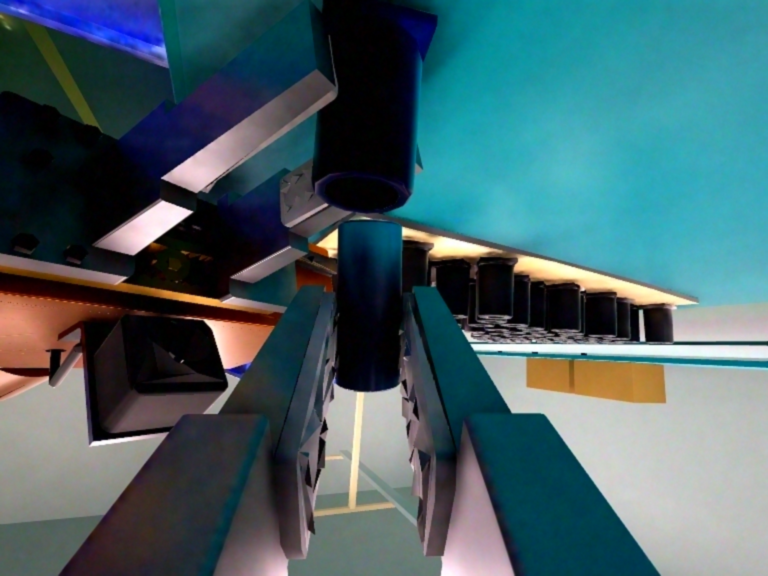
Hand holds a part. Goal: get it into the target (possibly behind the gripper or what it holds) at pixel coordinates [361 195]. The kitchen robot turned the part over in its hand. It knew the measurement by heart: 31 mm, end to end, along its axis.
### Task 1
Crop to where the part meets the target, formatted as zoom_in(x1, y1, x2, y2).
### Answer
zoom_in(200, 100, 520, 420)
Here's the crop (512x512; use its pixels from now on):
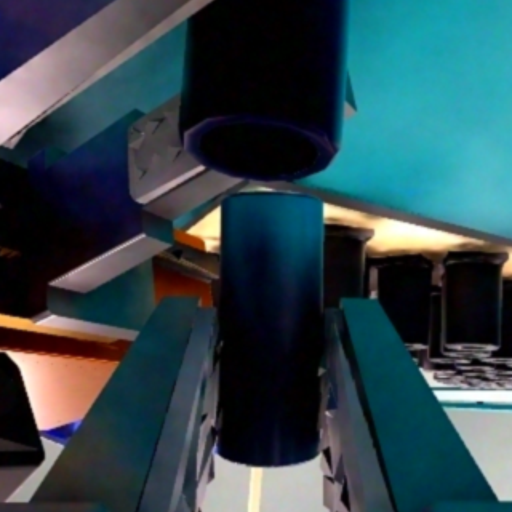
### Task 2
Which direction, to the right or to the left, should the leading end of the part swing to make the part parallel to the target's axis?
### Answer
Right
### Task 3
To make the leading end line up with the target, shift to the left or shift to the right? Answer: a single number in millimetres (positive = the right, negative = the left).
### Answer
-2.1
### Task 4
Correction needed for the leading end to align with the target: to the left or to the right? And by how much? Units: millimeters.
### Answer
2.1 mm left
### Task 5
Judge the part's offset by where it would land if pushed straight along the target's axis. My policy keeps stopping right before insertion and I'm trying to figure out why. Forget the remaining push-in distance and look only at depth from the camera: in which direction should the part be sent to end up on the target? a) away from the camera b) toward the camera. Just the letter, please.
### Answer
b
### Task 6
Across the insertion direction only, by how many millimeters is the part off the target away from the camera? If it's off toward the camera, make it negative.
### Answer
+3.3 mm
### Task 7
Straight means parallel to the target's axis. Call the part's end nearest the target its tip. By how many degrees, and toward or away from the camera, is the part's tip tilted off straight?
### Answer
10 degrees, toward the camera.
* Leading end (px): (272, 199)
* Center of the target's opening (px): (258, 152)
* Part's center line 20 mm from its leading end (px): (270, 363)
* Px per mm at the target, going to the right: 8.5
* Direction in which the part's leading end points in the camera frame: [0.01, -1.00, 0.00]
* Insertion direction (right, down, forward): [0.07, -0.98, 0.18]
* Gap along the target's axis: 4.5 mm
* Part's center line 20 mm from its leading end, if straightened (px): (259, 364)
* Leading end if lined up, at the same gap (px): (255, 188)
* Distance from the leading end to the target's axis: 3.9 mm
